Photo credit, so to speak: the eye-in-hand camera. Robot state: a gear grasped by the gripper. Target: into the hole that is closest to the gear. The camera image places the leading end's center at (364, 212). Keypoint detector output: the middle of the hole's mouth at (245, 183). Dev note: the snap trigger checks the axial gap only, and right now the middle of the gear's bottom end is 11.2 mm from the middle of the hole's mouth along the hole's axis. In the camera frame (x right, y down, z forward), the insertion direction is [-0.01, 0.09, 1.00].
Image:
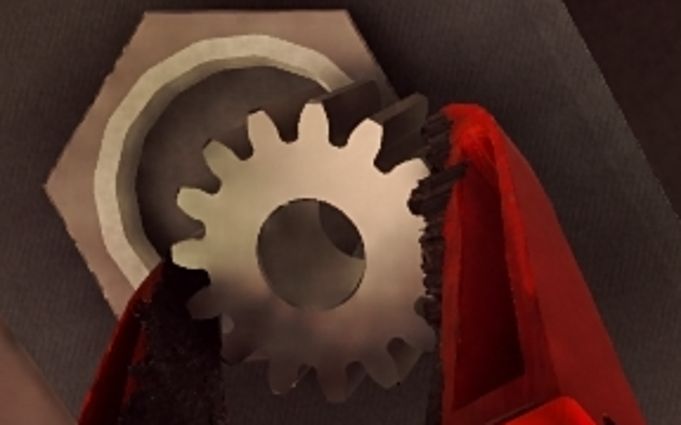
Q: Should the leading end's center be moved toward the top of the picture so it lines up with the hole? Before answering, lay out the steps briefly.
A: Leading end at (364, 212), hole at (245, 183)
Gap along the axis ≈ 11.2 mm
Pushed straight in, it lands at (365, 211)
Its miss has a component of 27.5 px toward the bottom of the picture
Scale that way ≈ 5.98 px/mm
Offset = 27.5 / 5.98 = 4.6 mm
=> Yes
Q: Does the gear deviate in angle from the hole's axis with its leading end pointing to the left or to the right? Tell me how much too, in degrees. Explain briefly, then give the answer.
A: Leading end at (364, 212)
20 mm back along its center line: (323, 245)
If it were straight, that would be at (363, 215)
The difference has a component of 40.3 px to the left
At about 7.17 px/mm, that's 40.3 / 7.17 = 5.6 mm
Its rear end leans asin(5.6 / 20) = 16° that way, so its leading end points to the right
=> Right, 16°
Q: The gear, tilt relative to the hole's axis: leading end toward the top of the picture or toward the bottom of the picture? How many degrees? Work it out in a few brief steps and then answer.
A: Leading end at (364, 212)
20 mm back along its center line: (323, 245)
If it were straight, that would be at (363, 215)
The difference has a component of 30.7 px toward the bottom of the picture
At about 7.2 px/mm, that's 30.7 / 7.2 = 4.3 mm
Its rear end leans asin(4.3 / 20) = 12° that way, so its leading end points toward the top of the picture
=> Up, 12°
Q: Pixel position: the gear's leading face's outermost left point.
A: (240, 203)
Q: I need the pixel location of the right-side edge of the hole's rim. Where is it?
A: (374, 183)
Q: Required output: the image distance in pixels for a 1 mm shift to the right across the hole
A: 6.0
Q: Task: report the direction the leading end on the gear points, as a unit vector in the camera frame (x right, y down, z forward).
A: [0.27, -0.13, 0.95]
